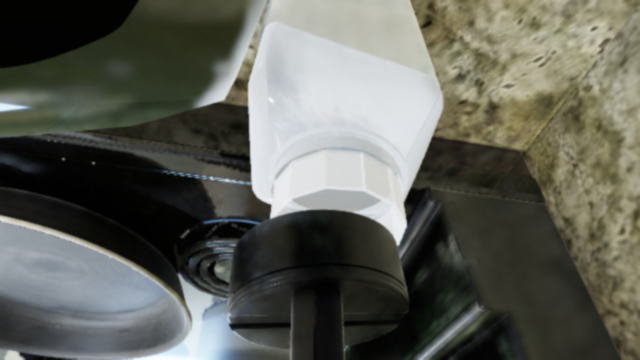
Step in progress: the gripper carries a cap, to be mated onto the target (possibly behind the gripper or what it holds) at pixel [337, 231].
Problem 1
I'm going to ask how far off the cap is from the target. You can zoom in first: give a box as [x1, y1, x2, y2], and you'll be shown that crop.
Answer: [140, 20, 480, 360]
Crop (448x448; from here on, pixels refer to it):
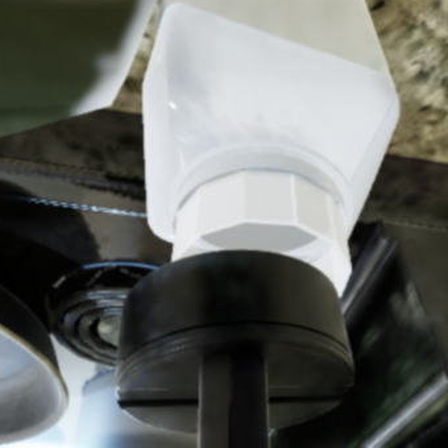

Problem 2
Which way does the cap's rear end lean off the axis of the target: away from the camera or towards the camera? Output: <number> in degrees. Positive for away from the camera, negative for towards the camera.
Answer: +1

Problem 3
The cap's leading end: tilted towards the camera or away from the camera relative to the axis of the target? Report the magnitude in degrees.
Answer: Towards, 1 deg

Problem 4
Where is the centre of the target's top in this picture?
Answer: (260, 278)

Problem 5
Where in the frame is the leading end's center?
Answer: (231, 313)

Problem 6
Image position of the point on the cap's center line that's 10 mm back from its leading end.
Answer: (233, 349)

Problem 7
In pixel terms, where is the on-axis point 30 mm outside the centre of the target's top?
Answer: (261, 385)

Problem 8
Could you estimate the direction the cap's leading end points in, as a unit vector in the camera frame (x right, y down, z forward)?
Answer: [-0.06, -0.75, 0.66]

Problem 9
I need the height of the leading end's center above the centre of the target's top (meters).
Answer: 0.011 m

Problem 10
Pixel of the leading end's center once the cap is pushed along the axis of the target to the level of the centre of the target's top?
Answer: (232, 277)
